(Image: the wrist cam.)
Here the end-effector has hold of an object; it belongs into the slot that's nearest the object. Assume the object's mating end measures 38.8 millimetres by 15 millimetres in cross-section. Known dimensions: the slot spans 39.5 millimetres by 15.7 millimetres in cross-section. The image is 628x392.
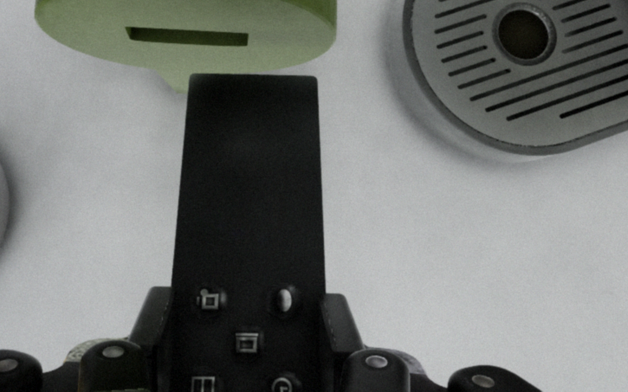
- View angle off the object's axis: 55°

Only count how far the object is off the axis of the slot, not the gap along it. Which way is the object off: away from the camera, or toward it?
toward
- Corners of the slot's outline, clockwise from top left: [124, 26], [248, 33], [247, 47], [130, 41]

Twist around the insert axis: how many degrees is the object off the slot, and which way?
3°, counterclockwise

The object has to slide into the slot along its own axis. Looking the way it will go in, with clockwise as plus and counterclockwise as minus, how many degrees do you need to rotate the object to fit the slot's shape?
+3°

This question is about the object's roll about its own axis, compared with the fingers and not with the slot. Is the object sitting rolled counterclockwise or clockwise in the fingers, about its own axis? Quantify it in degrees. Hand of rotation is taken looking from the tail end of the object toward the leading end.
1° counterclockwise

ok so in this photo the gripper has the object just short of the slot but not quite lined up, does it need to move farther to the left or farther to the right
farther to the left

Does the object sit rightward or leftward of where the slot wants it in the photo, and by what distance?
Rightward, 22 mm
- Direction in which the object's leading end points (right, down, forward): [0.02, -0.85, 0.53]
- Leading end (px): [253, 87]
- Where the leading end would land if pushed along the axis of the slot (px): [255, 31]

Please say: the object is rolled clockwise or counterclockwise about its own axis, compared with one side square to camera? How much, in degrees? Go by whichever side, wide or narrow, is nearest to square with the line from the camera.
1° counterclockwise
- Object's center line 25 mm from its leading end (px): [251, 158]

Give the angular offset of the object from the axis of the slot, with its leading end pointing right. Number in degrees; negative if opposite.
0

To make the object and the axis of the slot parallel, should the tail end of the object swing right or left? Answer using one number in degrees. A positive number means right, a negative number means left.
0

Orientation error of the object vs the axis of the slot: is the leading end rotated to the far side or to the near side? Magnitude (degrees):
21° to the far side

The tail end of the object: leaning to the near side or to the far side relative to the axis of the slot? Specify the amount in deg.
21° to the near side
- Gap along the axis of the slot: 18 mm
